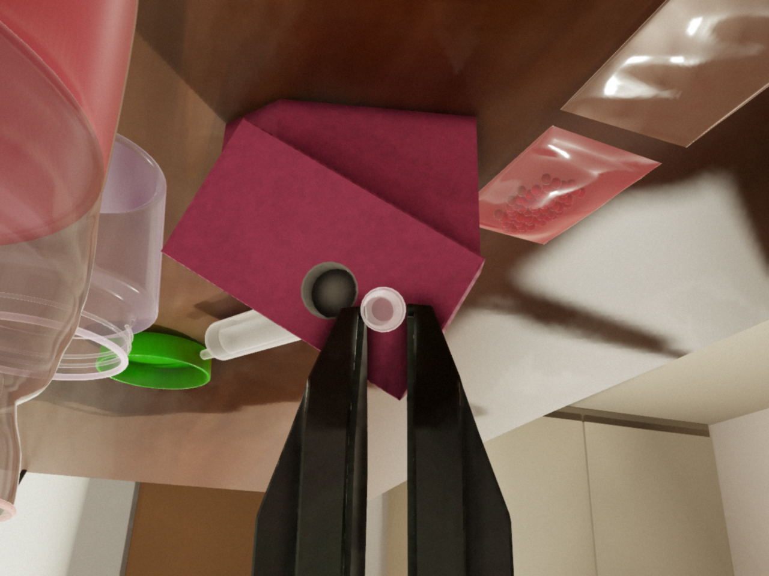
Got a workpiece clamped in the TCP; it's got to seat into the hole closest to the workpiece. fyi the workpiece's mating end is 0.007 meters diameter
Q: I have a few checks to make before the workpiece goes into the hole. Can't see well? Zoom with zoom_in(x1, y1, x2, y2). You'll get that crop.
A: zoom_in(250, 170, 540, 460)
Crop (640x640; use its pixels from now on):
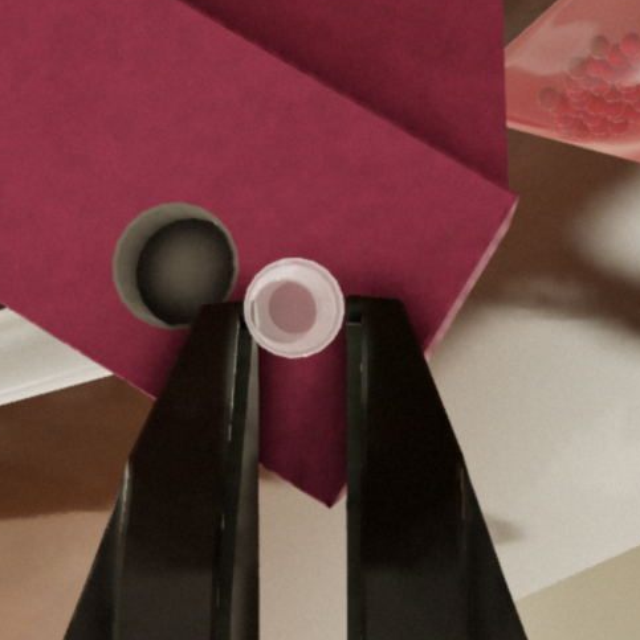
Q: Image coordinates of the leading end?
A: x=284, y=311
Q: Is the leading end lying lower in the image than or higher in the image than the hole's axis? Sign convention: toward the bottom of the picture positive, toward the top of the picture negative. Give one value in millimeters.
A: 4.4
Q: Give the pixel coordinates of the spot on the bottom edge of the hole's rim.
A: x=174, y=325
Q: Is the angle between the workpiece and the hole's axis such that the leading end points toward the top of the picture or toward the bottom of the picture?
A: Up
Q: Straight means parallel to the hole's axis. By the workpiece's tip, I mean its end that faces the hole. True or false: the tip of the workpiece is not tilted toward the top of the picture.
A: False
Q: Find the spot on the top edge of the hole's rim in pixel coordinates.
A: x=175, y=206
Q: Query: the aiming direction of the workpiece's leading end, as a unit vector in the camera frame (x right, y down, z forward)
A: [-0.07, 0.06, 1.00]
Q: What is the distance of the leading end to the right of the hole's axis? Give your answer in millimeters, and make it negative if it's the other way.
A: 10.5
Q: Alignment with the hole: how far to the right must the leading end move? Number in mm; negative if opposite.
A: -10.5
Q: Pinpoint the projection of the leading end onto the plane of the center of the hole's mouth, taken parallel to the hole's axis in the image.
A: x=286, y=312
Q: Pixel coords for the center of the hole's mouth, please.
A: x=175, y=265
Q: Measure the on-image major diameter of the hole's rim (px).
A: 119 px
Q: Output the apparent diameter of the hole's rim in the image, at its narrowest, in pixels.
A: 115 px
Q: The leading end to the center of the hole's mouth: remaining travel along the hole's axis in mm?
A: Hard to tell when looking along the axis: roughly 0 to 15 mm. A side view would settle it.
